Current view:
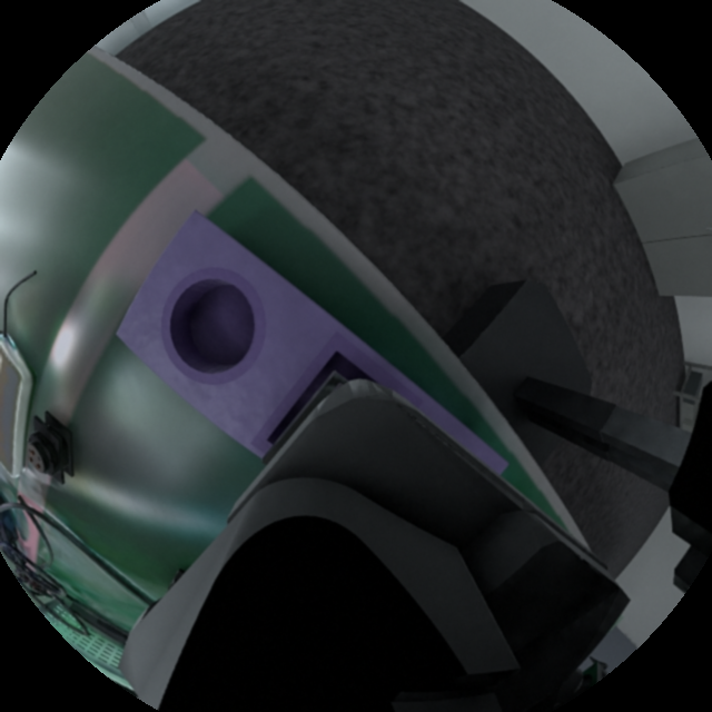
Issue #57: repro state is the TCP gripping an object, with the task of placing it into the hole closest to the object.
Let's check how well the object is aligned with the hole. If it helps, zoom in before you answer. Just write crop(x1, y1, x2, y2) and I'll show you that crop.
crop(180, 320, 440, 580)
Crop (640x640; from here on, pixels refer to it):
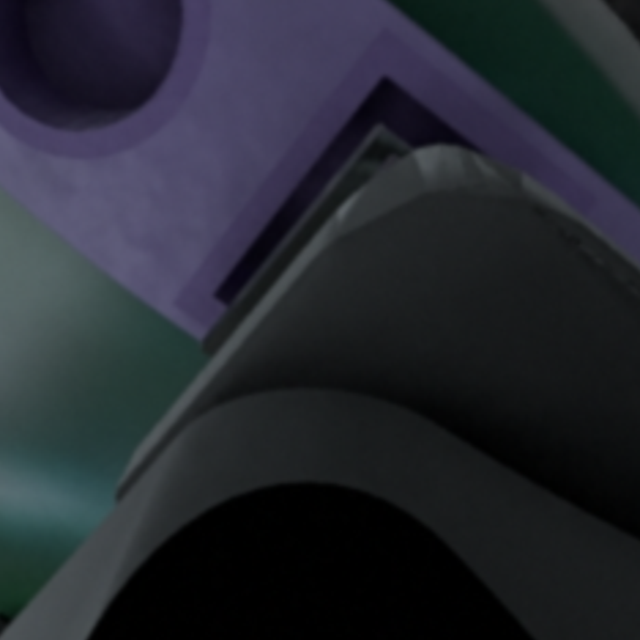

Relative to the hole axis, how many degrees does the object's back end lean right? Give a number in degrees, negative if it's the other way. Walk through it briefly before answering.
Leading end at (375, 298)
10 mm back along its center line: (383, 329)
If it were straight, that would be at (379, 323)
The difference has a component of 3.6 px right
At about 5.99 px/mm, that's 3.6 / 5.99 = 0.6 mm
Its back end leans asin(0.6 / 10) = 3° that way, so its leading end points left
Final answer: 3

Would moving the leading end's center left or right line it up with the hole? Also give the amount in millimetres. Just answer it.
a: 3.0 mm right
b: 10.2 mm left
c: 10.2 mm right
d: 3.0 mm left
a

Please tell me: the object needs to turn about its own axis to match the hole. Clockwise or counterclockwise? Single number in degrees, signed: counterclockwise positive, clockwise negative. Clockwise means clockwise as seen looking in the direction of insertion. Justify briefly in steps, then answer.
Across its leading end, its midline runs from (291, 391) to (469, 190)
Matched to the hole, that would run from (293, 392) to (468, 190)
So it's rolled about 1° clockwise
Final answer: 1

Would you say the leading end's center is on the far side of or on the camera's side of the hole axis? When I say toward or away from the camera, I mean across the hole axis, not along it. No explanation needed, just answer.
far side

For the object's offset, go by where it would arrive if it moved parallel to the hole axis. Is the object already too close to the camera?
No

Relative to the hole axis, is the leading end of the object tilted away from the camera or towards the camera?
towards

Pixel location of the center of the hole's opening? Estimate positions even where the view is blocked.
(385, 257)

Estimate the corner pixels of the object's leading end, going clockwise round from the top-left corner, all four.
(378, 122), (548, 249), (375, 434), (201, 339)

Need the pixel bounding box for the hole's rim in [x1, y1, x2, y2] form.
[211, 73, 559, 409]

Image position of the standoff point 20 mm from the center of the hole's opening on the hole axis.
(394, 302)

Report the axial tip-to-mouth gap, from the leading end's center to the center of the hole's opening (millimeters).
8.0 mm

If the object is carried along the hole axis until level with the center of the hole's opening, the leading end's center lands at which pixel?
(373, 281)

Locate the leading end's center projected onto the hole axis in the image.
(388, 273)
